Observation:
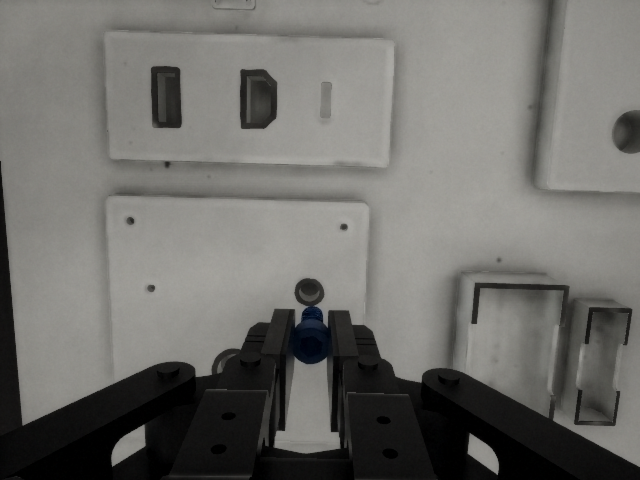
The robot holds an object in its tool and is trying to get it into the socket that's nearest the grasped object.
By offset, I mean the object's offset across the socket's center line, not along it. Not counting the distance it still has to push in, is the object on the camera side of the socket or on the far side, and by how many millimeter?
On the far side, 2 mm.

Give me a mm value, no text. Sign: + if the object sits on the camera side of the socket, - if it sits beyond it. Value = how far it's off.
-2

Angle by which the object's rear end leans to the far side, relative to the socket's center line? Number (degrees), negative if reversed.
1

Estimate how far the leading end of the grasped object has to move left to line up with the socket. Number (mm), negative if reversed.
2

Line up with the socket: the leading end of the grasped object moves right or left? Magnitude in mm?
Left, 2 mm

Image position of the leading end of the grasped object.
(312, 315)

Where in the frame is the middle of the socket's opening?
(309, 292)

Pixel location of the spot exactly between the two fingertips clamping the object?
(310, 345)

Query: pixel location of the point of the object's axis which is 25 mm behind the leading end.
(310, 342)

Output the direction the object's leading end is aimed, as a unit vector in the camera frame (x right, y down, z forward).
[0.00, -0.19, 0.98]

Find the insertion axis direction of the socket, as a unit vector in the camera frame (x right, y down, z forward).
[0.00, -0.17, 0.99]

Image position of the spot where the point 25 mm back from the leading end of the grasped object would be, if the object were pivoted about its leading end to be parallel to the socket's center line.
(310, 340)

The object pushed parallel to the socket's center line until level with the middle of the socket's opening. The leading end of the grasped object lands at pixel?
(313, 297)

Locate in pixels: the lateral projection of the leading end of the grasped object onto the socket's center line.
(307, 310)
